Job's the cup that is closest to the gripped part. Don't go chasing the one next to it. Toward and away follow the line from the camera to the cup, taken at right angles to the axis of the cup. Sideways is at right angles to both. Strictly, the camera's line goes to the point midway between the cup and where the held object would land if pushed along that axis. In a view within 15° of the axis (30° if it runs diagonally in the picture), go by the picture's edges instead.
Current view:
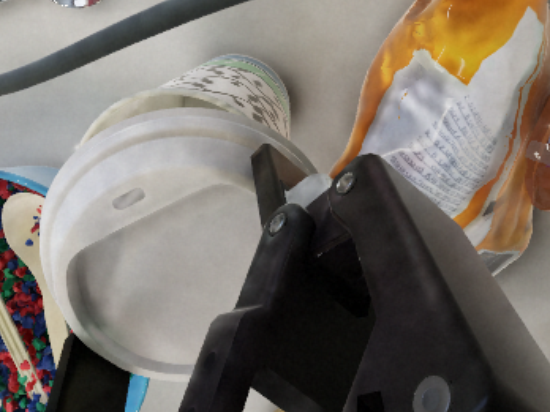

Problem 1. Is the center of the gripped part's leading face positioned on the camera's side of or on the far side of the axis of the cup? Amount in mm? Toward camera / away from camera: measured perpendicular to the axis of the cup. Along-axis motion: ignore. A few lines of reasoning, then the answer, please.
Leading end at [188, 240], cup at [177, 200]
Gap along the axis ≈ 40.0 mm
Pushed straight on, it lands at [217, 182]
Its miss has a component of 36.0 px towards the camera
Scale that way ≈ 2.37 px/mm
Offset = 36.0 / 2.37 = 15.2 mm
Answer: 15.2 mm to the camera's side

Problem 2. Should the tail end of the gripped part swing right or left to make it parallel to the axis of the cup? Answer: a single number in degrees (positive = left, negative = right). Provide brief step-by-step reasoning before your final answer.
Leading end at [188, 240]
10 mm back along its center line: [188, 263]
If it were straight, that would be at [179, 258]
The difference has a component of 9.6 px right
At about 3.42 px/mm, that's 9.6 / 3.42 = 2.8 mm
Its tail end leans asin(2.8 / 10) = 16° that way, so its leading end points left
Answer: +16

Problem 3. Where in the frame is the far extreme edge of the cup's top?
[129, 288]

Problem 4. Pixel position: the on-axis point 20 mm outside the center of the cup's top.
[161, 228]
